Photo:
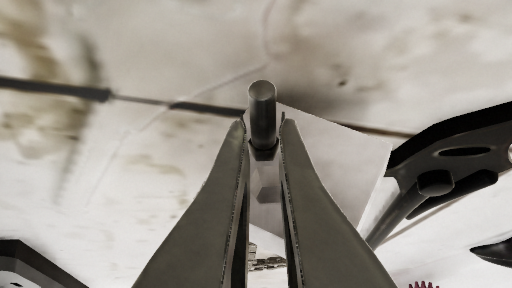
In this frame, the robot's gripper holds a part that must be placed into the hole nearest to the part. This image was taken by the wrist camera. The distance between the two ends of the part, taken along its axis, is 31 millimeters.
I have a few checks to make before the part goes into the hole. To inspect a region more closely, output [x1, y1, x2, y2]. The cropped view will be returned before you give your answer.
[160, 60, 360, 260]
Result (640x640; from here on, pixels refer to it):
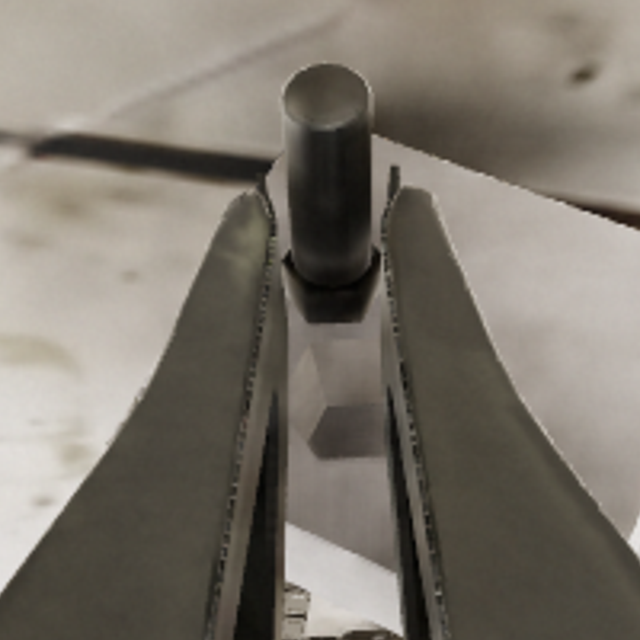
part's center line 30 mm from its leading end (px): [326, 103]
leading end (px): [333, 290]

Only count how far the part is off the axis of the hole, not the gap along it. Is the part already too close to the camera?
No

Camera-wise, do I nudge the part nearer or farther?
nearer
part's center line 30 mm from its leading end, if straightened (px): [299, 136]
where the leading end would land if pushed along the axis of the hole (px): [346, 350]
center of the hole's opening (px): [352, 397]

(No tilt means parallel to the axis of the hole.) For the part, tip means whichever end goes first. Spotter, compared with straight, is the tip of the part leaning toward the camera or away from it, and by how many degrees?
Toward the camera, 6°

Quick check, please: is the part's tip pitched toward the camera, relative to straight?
Yes
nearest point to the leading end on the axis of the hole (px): [339, 340]

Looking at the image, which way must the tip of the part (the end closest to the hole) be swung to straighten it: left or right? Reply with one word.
right

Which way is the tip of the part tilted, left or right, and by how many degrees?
Left, 6 degrees
